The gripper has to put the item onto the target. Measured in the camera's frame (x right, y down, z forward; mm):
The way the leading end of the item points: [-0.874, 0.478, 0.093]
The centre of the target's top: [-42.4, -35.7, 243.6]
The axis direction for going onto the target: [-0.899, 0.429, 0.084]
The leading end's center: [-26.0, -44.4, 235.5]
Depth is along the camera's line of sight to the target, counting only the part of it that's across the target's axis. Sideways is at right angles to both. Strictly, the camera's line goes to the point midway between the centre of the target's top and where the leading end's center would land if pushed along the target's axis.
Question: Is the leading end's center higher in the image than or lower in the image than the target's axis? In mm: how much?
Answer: higher, 2 mm
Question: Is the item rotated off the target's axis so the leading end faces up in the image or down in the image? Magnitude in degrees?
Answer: down, 3°
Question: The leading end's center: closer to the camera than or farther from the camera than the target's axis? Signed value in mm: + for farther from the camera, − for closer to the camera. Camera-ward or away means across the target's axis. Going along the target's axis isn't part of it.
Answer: -6
